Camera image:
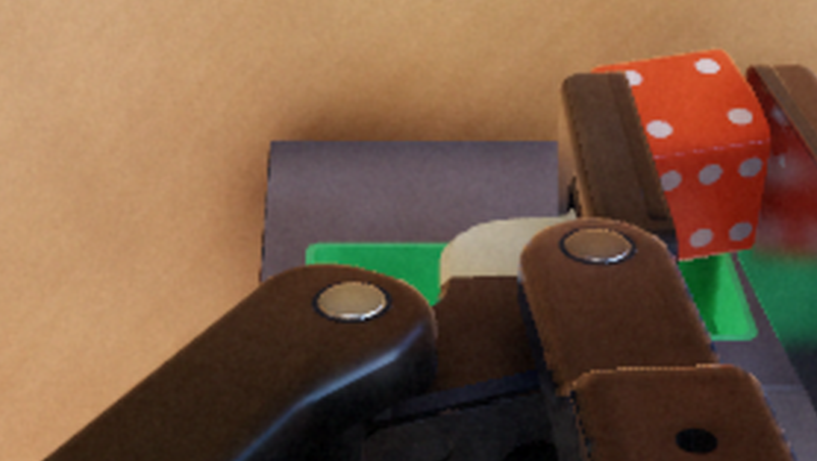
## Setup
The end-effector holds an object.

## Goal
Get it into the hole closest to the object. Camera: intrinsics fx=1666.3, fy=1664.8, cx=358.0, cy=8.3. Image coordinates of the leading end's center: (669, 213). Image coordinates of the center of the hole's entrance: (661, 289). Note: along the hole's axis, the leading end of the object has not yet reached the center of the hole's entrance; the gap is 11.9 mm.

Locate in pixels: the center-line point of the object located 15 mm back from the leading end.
(683, 99)

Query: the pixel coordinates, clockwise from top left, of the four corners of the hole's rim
(578, 246), (720, 247), (751, 335), (598, 335)

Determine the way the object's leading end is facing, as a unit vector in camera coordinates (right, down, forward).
[0.02, 0.82, 0.58]

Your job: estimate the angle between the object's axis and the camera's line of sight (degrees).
49 degrees

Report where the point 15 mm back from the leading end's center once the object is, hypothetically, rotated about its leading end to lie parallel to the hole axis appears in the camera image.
(683, 87)

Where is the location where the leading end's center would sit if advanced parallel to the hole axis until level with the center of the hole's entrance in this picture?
(659, 307)

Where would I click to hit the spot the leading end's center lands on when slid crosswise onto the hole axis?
(671, 196)

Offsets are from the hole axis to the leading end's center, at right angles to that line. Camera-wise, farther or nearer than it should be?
Nearer

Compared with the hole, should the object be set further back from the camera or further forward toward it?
Further back

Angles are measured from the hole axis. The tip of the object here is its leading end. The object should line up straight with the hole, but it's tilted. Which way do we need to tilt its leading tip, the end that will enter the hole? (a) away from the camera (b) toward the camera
b

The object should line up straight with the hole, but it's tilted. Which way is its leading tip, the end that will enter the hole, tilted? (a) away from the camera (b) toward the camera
a

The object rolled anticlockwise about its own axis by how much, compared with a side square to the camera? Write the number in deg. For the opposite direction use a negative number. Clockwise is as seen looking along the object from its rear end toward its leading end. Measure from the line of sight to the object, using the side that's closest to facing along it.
26

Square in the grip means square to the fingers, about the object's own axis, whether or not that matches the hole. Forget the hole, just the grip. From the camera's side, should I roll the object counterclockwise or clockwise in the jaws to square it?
clockwise

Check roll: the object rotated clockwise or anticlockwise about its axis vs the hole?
anticlockwise

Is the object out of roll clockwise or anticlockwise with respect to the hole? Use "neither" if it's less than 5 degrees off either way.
anticlockwise

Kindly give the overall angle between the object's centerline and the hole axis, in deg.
8 degrees
